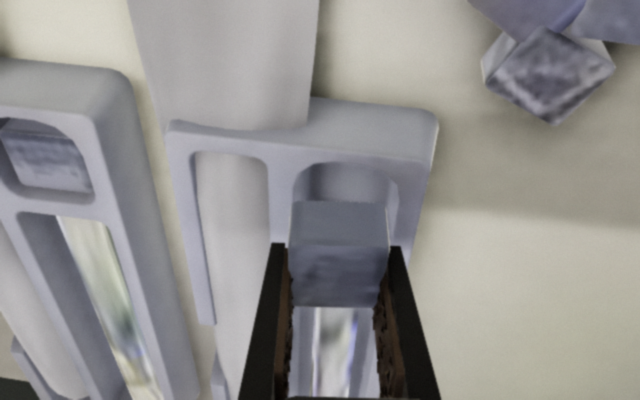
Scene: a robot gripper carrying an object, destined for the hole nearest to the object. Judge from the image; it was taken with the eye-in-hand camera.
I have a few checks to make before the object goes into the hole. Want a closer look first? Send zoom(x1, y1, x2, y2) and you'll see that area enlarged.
zoom(180, 30, 490, 340)
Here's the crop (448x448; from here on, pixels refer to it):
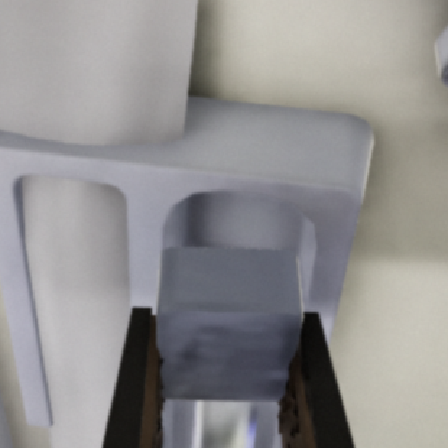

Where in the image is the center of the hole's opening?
[237, 261]

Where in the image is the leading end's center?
[225, 293]

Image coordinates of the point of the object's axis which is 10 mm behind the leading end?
[225, 331]

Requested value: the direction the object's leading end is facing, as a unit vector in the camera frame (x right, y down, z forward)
[0.01, -0.74, 0.67]

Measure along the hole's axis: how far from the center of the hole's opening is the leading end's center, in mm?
27.6 mm

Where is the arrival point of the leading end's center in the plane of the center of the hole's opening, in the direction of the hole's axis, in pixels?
[238, 209]

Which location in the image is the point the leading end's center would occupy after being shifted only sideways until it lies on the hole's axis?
[225, 345]

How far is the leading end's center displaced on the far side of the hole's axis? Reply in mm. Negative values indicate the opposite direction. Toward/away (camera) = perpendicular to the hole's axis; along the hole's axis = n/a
-16.7

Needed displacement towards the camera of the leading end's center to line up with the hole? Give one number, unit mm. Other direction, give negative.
-16.7

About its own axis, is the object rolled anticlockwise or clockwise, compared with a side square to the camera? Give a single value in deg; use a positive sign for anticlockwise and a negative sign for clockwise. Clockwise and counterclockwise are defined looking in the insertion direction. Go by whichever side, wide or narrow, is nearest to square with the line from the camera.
-4

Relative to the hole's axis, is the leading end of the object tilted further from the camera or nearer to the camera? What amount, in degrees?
5° nearer

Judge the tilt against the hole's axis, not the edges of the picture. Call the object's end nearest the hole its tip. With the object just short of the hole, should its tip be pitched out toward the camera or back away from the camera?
Back away from the camera
